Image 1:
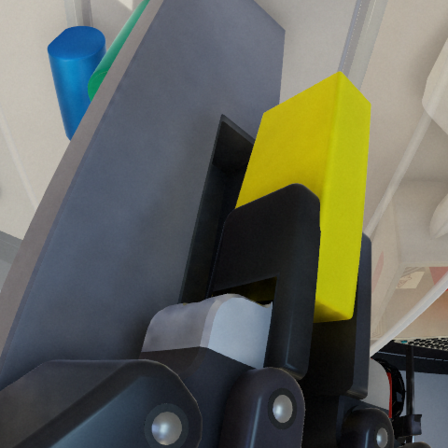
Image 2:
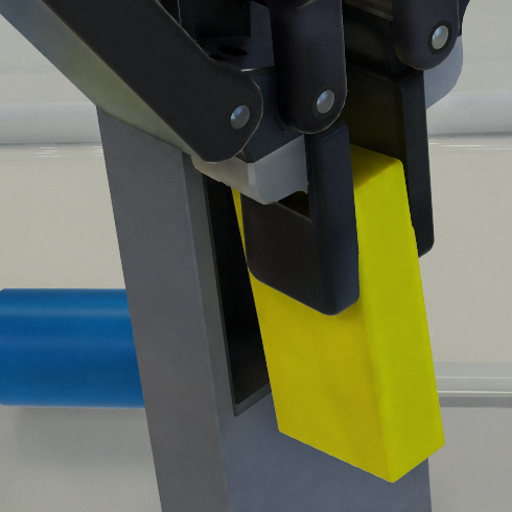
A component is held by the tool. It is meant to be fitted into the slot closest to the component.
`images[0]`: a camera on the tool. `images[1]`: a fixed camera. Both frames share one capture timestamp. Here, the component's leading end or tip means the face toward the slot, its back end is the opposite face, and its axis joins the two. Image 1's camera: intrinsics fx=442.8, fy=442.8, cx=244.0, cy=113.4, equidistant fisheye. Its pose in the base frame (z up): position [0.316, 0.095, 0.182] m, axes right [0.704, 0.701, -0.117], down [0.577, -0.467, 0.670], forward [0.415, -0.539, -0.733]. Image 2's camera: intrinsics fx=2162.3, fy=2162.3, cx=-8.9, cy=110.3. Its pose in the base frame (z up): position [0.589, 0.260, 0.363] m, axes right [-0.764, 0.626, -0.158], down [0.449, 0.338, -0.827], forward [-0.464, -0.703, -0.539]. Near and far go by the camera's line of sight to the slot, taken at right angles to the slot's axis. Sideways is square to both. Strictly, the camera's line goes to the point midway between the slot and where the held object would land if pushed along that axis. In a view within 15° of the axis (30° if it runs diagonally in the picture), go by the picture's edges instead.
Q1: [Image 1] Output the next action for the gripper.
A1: Tilt the component's back end 5 deg up in the image and 6 deg away from the camera, pivoting on its leading end. Shift the component 2.7 mm towards the camera. Then slide it straight in.
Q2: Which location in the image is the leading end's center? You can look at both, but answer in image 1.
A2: (257, 210)
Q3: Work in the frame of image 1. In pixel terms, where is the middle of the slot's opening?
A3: (229, 222)
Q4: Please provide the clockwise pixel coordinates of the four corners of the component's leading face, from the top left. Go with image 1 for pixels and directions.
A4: (261, 111), (294, 140), (251, 330), (203, 306)
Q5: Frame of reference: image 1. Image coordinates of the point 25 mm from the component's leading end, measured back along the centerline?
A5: (335, 183)
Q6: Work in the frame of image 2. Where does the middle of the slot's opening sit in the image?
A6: (255, 250)
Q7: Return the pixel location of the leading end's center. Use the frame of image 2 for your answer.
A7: (279, 280)
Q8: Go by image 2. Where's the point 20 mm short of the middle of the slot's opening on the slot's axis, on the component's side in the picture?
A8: (334, 293)
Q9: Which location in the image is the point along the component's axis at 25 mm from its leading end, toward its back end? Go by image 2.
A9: (381, 321)
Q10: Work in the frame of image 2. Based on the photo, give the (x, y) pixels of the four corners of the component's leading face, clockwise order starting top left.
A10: (222, 156), (281, 120), (331, 394), (277, 433)
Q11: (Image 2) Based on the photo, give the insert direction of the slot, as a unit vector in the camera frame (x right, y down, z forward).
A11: [-0.63, -0.34, 0.70]
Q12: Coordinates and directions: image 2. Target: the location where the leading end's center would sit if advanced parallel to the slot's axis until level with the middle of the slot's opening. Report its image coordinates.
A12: (248, 263)
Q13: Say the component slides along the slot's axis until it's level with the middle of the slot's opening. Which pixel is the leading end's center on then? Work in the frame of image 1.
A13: (235, 220)
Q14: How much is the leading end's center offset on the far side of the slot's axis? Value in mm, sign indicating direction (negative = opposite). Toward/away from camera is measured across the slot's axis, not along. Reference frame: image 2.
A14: -0.1
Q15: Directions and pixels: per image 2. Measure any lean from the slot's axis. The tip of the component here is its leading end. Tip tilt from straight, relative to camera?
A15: 6° away from the camera.
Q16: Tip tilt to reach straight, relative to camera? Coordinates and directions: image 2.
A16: 6° toward the camera.
